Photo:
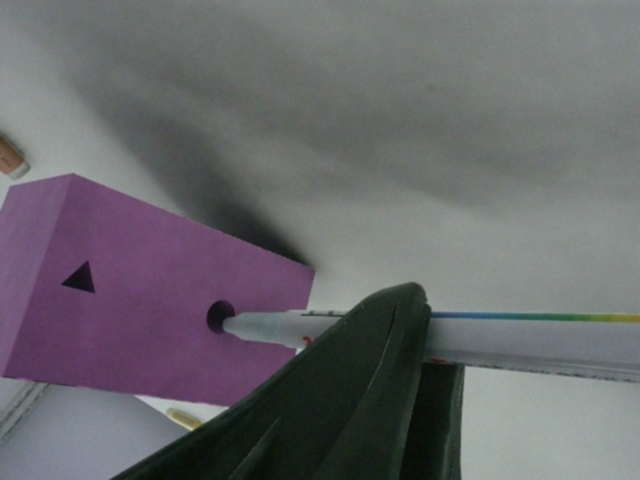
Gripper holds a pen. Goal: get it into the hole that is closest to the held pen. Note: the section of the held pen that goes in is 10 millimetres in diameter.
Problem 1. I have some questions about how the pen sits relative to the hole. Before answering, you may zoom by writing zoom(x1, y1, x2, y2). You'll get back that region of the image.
zoom(160, 280, 290, 410)
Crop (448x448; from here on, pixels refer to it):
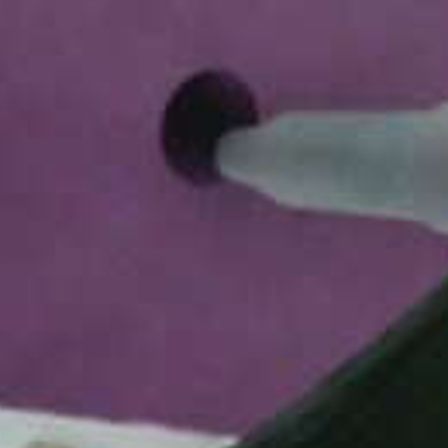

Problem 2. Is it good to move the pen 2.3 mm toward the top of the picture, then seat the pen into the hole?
Not yet. Swing the pen's rear end 5° toward the bottom of the picture, pivoting on its leading end. Then make that move, and guide it straight in.
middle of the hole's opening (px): (210, 127)
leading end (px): (210, 153)
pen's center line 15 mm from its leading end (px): (311, 159)
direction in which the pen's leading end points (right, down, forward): [-0.70, 0.08, 0.71]

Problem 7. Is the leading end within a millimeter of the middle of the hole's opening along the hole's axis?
yes
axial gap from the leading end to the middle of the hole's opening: 0.4 mm
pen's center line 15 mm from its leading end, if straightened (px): (311, 175)
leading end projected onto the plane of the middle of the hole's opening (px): (208, 153)
